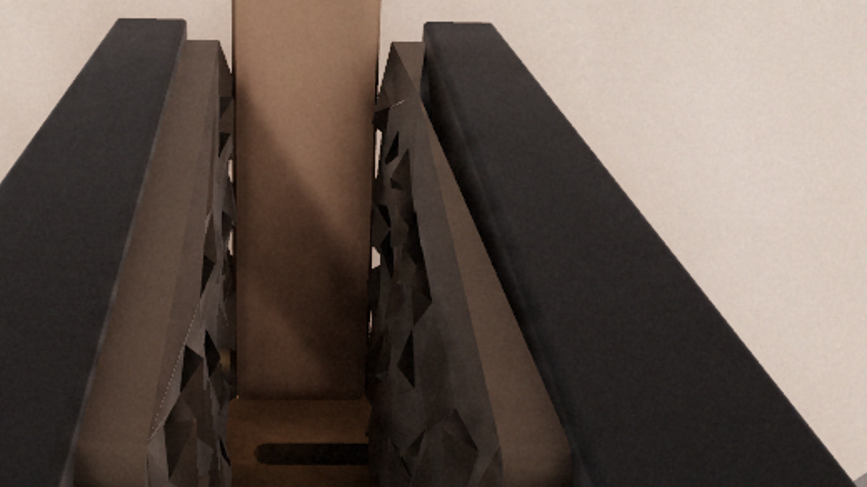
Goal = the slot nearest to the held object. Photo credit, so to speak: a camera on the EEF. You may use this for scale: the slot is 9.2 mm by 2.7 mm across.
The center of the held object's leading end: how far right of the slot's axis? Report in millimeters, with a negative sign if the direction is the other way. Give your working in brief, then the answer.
Leading end at [300, 398], slot at [327, 453]
Gap along the axis ≈ 2.8 mm
Pushed straight in, it lands at [299, 436]
Its miss has a component of 28.1 px left
Scale that way ≈ 15.83 px/mm
Offset = 28.1 / 15.83 = 1.8 mm
Final answer: -1.8

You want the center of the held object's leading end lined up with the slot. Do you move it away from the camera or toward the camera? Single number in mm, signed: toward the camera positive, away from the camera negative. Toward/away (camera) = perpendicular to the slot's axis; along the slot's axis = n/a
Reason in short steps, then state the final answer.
Leading end at [300, 398], slot at [327, 453]
Gap along the axis ≈ 2.8 mm
Pushed straight in, it lands at [299, 436]
Its miss has a component of 16.2 px away from the camera
Scale that way ≈ 7.93 px/mm
Offset = 16.2 / 7.93 = 2.0 mm
Final answer: 2.0

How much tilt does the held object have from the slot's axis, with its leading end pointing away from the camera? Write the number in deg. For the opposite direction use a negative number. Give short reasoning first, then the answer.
Leading end at [300, 398]
20 mm back along its center line: [304, 87]
If it were straight, that would be at [305, 89]
The difference has a component of 1.8 px away from the camera
At about 4.39 px/mm, that's 1.8 / 4.39 = 0.4 mm
Its back end leans asin(0.4 / 20) = 1° that way, so its leading end points toward the camera
Final answer: -1
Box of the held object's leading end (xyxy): [232, 391, 366, 405]
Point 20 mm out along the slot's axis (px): [335, 146]
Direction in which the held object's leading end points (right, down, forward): [-0.02, 0.94, 0.35]
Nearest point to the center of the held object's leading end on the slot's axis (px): [328, 414]
